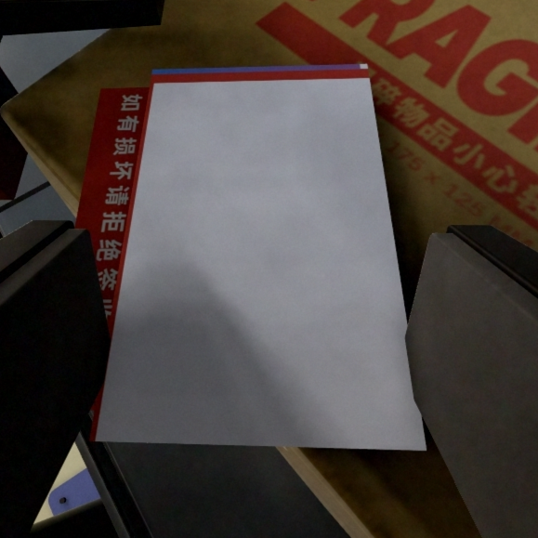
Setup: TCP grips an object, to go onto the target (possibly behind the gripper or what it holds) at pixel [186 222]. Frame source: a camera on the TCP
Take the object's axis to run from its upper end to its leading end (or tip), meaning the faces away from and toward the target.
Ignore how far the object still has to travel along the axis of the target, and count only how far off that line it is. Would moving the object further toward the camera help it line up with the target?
No
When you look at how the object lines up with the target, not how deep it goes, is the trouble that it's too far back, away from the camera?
No
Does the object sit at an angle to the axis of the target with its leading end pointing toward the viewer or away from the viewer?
Toward
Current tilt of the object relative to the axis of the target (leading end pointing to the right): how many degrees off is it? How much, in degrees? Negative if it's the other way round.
-1
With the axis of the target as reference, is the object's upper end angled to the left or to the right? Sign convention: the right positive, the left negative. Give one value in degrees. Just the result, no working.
+1
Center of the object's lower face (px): (256, 214)
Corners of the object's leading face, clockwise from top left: (152, 69), (367, 64), (426, 450), (89, 441)
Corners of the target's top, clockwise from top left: (99, 87), (296, 81), (309, 416), (38, 410)
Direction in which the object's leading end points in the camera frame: [0.05, 0.40, 0.91]
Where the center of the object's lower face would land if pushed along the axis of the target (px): (257, 233)
